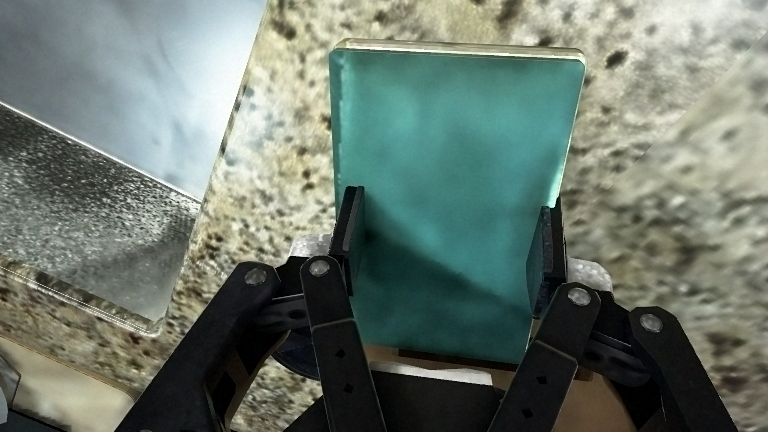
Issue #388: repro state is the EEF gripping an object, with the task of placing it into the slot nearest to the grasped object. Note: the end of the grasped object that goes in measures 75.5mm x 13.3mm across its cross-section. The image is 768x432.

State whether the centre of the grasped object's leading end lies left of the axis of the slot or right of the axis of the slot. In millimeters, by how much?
24.3 mm left

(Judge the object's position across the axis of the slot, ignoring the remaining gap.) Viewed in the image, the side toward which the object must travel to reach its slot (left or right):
Right

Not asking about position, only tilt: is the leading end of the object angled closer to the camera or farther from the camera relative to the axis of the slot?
Closer

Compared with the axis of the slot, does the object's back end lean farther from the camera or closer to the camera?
Farther

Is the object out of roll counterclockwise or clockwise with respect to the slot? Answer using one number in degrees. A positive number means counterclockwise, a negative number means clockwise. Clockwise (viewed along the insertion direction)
+0.4
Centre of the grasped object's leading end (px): [432, 342]
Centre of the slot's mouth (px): [491, 349]
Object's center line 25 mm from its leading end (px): [435, 295]
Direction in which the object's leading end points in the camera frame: [-0.01, 0.87, 0.50]
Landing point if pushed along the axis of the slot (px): [431, 346]
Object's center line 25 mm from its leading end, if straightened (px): [434, 300]
